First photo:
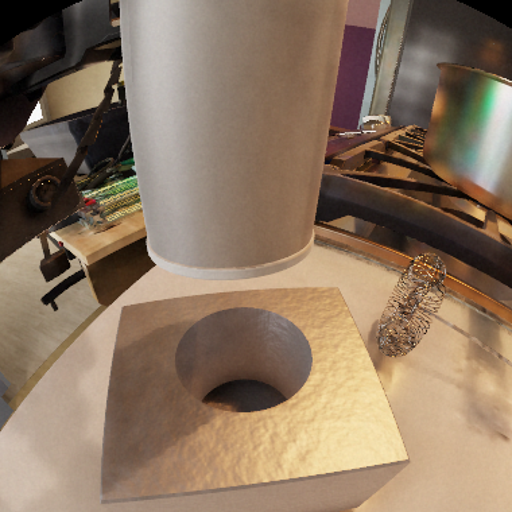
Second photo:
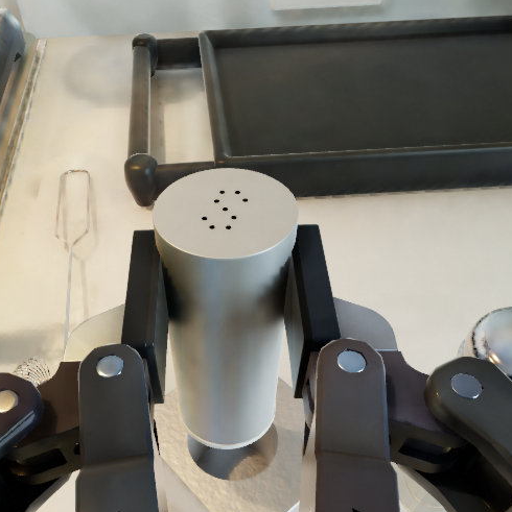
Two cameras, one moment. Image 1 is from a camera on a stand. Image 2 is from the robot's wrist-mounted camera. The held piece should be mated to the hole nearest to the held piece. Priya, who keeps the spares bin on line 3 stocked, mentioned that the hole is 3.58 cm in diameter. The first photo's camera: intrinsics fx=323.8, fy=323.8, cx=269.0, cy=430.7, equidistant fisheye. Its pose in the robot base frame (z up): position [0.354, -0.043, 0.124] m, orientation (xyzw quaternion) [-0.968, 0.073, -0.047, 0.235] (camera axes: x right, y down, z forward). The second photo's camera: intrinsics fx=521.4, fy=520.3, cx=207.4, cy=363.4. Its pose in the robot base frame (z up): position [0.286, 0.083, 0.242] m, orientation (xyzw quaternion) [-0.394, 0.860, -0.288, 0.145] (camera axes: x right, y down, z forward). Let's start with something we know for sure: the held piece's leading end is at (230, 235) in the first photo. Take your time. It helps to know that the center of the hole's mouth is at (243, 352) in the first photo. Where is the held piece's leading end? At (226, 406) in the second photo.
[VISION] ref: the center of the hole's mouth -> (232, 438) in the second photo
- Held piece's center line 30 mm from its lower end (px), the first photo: (229, 88)
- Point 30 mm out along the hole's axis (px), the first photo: (243, 250)
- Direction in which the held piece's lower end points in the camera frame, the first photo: [-0.05, 0.47, 0.88]
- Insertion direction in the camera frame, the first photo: [-0.06, 0.46, 0.89]
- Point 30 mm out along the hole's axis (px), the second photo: (233, 395)
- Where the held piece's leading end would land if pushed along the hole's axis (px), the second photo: (226, 449)
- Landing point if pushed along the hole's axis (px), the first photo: (233, 338)
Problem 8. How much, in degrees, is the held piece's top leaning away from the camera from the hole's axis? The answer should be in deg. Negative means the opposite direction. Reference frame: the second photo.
0
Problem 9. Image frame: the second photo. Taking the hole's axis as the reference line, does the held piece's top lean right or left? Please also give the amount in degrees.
Left, 1°
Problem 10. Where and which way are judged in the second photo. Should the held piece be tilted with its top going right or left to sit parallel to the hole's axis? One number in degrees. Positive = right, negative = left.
1
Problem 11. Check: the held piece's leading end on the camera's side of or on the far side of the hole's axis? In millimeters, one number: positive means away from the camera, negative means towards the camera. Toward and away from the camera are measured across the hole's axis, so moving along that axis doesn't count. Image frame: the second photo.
-5
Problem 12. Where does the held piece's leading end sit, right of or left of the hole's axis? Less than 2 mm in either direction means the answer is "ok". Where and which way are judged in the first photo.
Left
